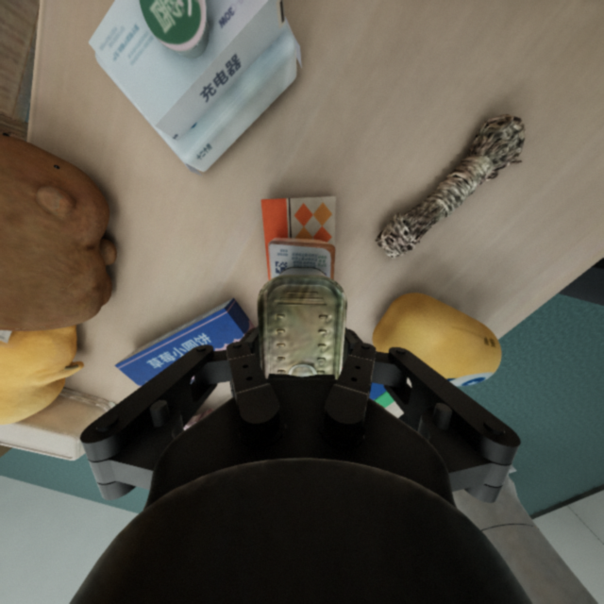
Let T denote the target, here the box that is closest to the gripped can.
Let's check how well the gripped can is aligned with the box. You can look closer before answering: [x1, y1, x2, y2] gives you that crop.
[180, 130, 490, 440]
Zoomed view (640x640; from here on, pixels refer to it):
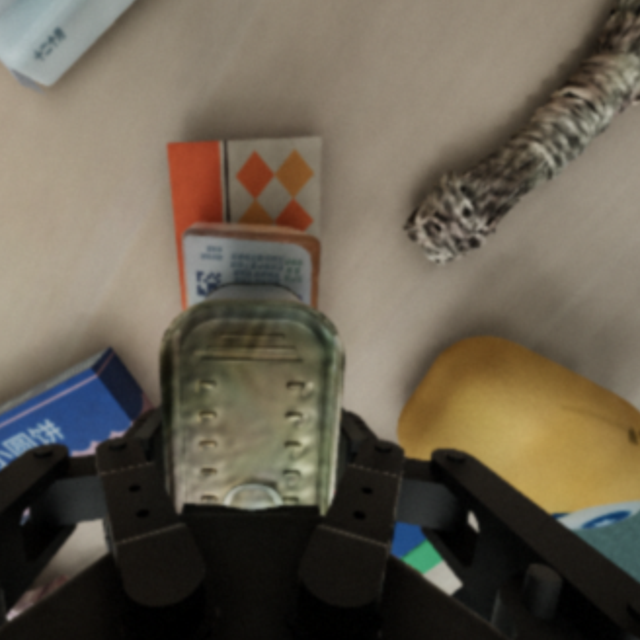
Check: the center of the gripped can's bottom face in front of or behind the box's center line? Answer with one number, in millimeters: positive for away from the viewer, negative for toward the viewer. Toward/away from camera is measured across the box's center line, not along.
-0.7
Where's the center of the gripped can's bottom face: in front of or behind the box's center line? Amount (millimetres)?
In front, 0.7 mm
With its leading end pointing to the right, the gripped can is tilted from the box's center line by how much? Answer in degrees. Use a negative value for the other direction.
0
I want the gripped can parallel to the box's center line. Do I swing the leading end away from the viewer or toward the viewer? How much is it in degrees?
Toward, 7°
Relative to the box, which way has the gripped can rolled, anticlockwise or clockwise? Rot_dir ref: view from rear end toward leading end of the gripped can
Clockwise
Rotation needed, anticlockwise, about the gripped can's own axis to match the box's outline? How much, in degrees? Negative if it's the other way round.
3
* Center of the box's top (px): [250, 336]
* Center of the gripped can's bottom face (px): [251, 375]
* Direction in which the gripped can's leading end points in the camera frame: [0.00, -0.27, 0.96]
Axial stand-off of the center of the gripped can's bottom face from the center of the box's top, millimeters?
Unclear at this size: about 53 to 80 mm. A closer look would settle it.
